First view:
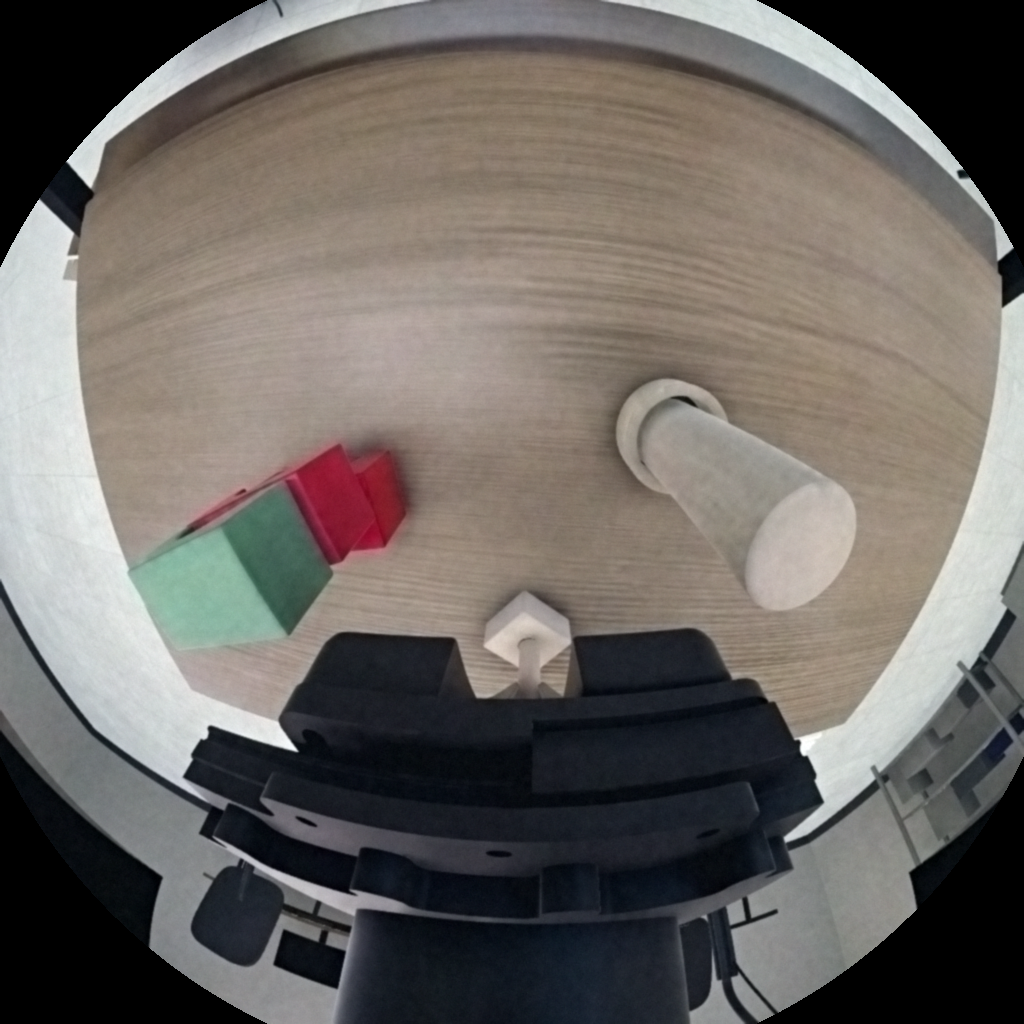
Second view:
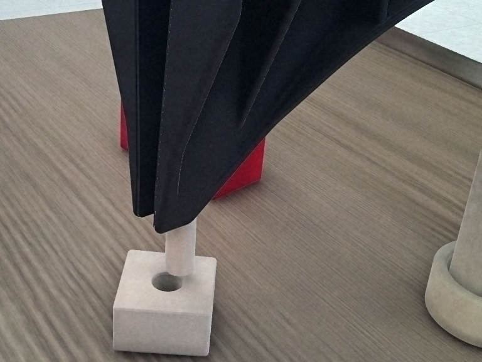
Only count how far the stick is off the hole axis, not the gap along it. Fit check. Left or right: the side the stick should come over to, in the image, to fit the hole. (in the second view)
Left
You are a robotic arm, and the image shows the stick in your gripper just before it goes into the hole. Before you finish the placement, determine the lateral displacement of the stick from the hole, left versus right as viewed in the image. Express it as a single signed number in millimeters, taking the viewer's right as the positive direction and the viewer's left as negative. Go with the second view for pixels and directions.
+3.5 mm
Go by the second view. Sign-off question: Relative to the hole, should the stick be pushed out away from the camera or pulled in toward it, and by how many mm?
In toward the camera, 2.0 mm
